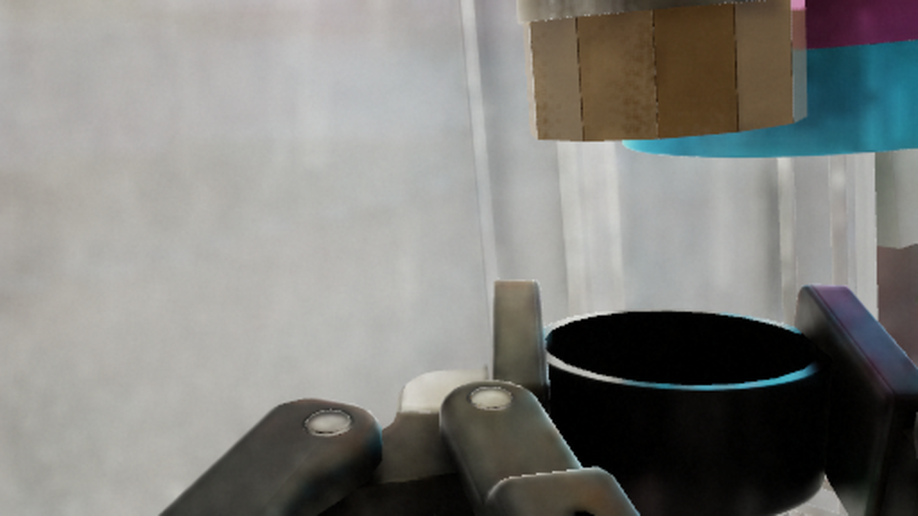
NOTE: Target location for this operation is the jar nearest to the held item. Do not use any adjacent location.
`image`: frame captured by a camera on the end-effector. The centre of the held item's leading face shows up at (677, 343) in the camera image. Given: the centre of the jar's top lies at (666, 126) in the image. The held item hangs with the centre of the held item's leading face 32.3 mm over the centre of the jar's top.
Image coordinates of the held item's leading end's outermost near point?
(679, 390)

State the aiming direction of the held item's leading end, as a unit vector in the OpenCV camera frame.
[-0.02, -0.98, -0.20]

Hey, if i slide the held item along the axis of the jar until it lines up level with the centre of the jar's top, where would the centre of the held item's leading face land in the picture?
(667, 125)

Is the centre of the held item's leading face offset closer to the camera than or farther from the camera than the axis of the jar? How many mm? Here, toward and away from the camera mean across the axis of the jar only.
Hard to tell from this view: probably between 4.0 mm closer and 7.0 mm farther. A closer look or another angle would help.

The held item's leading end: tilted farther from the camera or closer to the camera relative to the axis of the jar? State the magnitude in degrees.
1° farther

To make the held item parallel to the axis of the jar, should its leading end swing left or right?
Left

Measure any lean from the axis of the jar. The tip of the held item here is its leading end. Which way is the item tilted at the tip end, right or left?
Right
